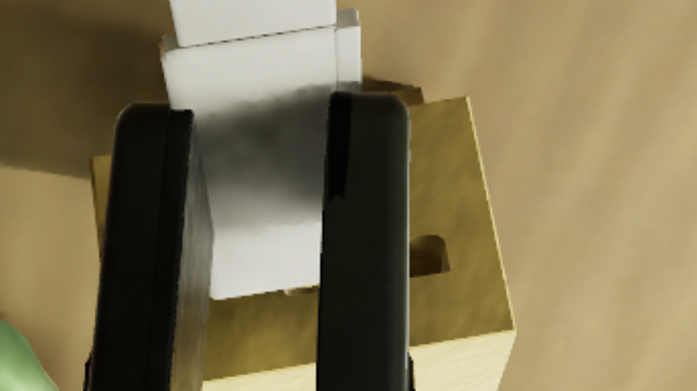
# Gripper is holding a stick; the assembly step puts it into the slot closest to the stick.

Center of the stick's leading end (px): (285, 281)
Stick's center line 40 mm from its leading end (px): (260, 57)
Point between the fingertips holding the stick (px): (272, 145)
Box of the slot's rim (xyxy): [278, 232, 450, 298]
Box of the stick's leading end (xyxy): [208, 260, 362, 303]
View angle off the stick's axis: 25.8°
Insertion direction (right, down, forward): [0.04, 0.35, 0.94]
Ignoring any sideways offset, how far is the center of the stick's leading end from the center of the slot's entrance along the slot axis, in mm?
Unclear when looking along the axis: about 0 to 11 mm. A look from the side would settle it.
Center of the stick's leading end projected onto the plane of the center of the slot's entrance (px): (289, 296)
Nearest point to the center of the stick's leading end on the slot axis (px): (363, 249)
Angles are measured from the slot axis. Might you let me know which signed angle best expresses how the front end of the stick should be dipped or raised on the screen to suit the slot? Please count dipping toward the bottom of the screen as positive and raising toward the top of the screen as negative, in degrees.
-11.5°
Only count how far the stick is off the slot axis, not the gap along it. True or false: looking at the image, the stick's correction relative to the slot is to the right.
True
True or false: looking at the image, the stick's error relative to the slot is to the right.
False
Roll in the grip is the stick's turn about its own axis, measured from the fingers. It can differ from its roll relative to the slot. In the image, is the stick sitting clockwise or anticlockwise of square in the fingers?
anticlockwise
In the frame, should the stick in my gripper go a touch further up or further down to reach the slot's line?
up
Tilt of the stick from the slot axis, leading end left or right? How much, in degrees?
Left, 0.8°
